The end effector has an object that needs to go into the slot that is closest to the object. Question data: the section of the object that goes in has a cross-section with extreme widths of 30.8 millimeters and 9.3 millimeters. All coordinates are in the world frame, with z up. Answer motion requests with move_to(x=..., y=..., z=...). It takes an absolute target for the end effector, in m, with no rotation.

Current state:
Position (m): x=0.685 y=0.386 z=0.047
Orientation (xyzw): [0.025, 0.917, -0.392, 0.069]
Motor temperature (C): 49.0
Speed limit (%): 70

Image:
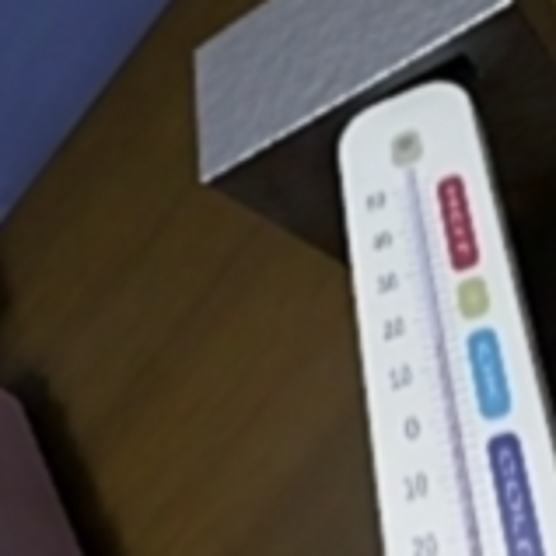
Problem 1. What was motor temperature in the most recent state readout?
49.0 C

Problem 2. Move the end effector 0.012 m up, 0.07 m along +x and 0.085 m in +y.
move_to(x=0.755, y=0.471, z=0.059)
